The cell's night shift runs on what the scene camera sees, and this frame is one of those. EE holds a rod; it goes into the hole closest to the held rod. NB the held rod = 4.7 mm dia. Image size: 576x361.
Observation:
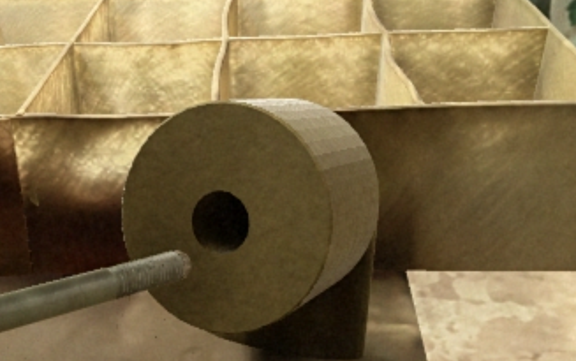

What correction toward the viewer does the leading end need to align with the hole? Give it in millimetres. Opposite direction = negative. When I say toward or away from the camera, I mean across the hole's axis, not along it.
+1.8
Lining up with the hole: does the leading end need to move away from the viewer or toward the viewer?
Toward
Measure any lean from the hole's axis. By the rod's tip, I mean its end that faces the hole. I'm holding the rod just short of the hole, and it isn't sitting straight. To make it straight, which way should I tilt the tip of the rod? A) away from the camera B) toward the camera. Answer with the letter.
A
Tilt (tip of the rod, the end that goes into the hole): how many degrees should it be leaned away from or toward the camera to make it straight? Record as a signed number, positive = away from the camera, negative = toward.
21°
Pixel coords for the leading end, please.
(186, 263)
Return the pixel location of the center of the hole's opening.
(220, 222)
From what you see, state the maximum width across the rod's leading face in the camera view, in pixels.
28
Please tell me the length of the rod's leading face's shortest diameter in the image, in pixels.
19
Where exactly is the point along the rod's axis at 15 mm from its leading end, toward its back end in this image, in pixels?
(112, 283)
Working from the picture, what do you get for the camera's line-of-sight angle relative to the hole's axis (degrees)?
24
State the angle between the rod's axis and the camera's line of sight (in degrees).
47
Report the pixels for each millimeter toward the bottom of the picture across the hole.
6.2
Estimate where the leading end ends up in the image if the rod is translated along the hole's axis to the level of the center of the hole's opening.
(218, 250)
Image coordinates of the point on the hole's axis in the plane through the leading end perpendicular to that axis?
(187, 233)
